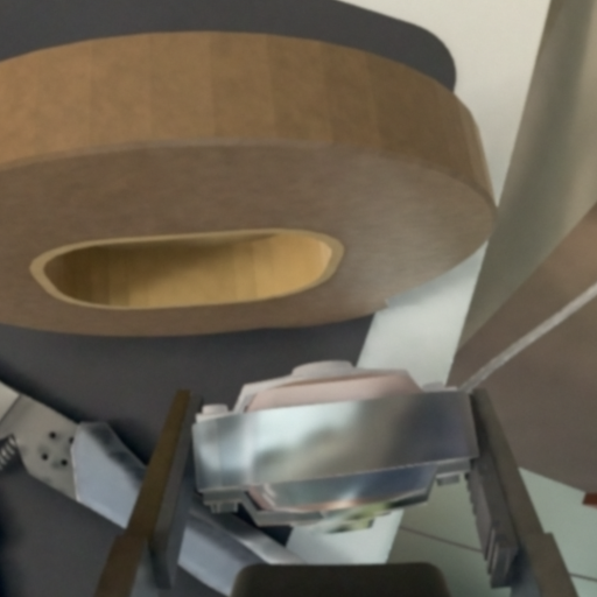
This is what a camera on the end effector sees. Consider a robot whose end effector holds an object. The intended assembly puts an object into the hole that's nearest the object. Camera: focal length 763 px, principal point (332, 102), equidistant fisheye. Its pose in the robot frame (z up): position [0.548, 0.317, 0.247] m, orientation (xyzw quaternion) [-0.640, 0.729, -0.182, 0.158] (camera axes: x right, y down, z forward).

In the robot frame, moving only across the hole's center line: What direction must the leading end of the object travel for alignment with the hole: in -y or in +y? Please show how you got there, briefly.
Move right ≈ -28.1 mm, along [0.00, -1.00, -0.07]
Move away from the camera ≈ -4.8 mm, along [0.00, 0.07, -1.00]
y: -28.1 × -1.0 + -4.8 × 0.07 = 27.8 mm
Final answer: +y

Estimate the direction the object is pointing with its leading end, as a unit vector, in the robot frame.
[1.00, -0.01, -0.04]

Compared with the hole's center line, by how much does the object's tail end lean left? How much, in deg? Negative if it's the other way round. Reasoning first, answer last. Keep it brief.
Leading end at (321, 367)
30 mm back along its center line: (338, 495)
If it were straight, that would be at (339, 495)
The difference has a component of 1.4 px left
At about 4.53 px/mm, that's 1.4 / 4.53 = 0.3 mm
Its tail end leans asin(0.3 / 30) = 1° that way, so its leading end points right
Final answer: 1

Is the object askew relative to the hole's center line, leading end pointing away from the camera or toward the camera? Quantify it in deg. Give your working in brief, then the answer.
If it were straight, the object would be seen about 82° from end-on
It's seen about 80° from end-on
Its tail end leans 82 - 80 = 2° toward the camera, so its leading end points away from the camera
Final answer: 2° away

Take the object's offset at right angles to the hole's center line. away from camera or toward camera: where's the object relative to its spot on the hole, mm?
away from camera, 4.8 mm

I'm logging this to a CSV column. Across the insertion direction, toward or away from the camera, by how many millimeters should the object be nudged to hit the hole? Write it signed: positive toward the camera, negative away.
4.8

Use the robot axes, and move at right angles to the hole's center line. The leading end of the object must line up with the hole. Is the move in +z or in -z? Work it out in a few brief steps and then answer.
Move right ≈ -28.1 mm, along [0.00, -1.00, -0.07]
Move away from the camera ≈ -4.8 mm, along [0.00, 0.07, -1.00]
z: -28.1 × -0.07 + -4.8 × -1.0 = 6.8 mm
Final answer: +z

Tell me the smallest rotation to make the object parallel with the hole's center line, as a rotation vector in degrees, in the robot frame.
[0, -2, 0]

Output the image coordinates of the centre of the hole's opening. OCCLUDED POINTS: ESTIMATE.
(189, 275)

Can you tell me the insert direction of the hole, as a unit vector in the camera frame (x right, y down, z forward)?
[-0.13, -0.88, 0.46]

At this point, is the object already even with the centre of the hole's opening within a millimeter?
No

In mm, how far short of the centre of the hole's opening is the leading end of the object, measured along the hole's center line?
23.5 mm

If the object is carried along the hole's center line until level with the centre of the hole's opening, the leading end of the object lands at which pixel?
(309, 270)
